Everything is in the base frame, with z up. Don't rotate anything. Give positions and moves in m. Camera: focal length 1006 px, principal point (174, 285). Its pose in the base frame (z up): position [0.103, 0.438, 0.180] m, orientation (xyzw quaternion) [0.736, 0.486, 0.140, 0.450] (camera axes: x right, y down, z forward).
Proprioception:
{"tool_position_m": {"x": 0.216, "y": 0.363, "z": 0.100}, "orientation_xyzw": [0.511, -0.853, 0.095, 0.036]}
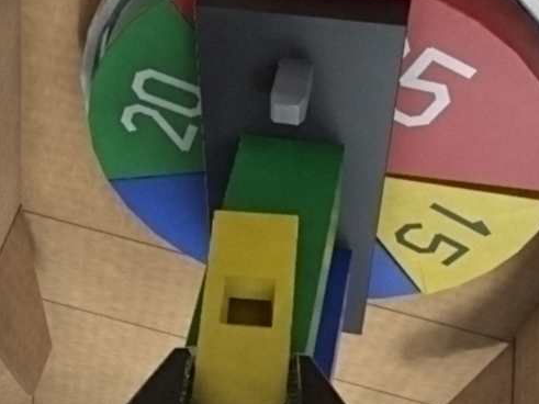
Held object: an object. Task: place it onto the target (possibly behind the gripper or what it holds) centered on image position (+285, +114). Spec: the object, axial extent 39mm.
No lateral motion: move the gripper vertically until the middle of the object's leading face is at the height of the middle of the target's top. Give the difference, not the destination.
{"x": 0.000, "y": 0.000, "z": -0.031}
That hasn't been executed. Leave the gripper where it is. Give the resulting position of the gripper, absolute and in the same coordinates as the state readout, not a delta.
{"x": 0.216, "y": 0.363, "z": 0.100}
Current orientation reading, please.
[0.511, -0.853, 0.095, 0.036]
